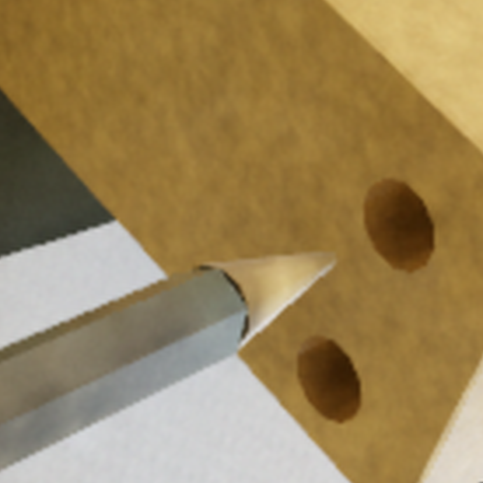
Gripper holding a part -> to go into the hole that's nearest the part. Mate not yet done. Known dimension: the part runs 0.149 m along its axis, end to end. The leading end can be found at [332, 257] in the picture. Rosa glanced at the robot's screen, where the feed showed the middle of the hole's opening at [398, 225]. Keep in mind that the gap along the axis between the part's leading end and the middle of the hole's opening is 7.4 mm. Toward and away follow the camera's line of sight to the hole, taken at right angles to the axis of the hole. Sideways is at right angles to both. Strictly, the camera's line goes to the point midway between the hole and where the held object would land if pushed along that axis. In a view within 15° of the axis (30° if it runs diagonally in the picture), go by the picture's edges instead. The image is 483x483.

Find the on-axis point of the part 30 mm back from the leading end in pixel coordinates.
[86, 371]
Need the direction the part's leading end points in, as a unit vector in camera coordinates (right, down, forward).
[0.54, -0.14, 0.83]
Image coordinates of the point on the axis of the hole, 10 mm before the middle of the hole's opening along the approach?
[308, 265]
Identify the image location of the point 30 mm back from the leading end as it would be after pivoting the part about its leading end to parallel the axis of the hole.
[19, 398]
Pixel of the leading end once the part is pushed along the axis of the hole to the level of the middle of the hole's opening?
[398, 227]
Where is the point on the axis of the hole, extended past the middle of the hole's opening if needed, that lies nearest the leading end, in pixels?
[332, 255]
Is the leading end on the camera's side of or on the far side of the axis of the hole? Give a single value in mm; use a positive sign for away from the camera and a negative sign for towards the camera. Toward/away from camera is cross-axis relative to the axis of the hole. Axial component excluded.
0.1
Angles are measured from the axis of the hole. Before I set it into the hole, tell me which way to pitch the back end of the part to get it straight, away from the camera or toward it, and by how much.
Away from the camera by 14.9°
